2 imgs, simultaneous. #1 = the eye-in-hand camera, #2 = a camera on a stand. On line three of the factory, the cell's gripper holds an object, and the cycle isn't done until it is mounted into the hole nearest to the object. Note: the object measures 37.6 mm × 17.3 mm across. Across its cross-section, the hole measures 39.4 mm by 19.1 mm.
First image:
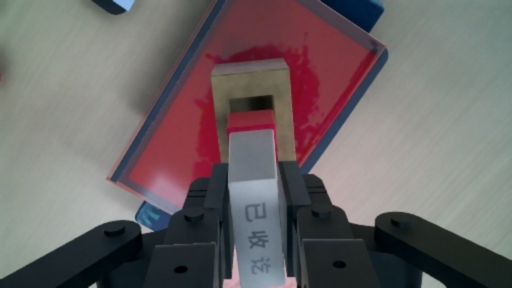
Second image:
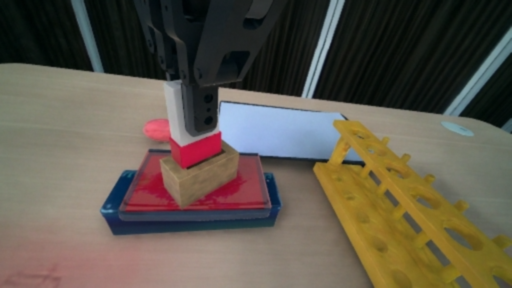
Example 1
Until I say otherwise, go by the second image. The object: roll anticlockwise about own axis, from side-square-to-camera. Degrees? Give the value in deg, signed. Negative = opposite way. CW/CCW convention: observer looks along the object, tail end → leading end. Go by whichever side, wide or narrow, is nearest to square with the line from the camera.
29
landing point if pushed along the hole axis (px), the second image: [197, 156]
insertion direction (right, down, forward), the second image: [-0.15, 0.81, 0.57]
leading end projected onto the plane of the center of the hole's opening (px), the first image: [254, 153]
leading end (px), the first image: [254, 155]
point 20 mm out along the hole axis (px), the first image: [255, 160]
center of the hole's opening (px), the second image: [202, 154]
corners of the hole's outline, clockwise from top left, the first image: [225, 99], [273, 94], [281, 186], [236, 190]
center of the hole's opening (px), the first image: [254, 144]
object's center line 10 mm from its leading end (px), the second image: [197, 145]
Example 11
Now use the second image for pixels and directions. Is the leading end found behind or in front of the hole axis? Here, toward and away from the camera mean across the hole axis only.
in front
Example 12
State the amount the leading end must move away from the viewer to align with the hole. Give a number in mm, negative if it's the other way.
2.0
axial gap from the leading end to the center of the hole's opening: 1.7 mm
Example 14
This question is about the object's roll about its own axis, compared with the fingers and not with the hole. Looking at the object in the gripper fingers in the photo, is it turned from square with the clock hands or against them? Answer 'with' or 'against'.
against
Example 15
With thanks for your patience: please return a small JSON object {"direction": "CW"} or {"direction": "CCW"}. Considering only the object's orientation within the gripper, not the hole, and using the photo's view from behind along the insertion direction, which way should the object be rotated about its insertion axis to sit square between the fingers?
{"direction": "CW"}
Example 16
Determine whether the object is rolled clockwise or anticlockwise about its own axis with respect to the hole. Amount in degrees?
0°
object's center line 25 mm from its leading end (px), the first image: [255, 179]
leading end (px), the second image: [197, 154]
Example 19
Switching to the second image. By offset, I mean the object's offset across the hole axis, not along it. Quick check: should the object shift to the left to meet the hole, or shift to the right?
It should shift to the right.
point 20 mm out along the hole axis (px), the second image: [201, 135]
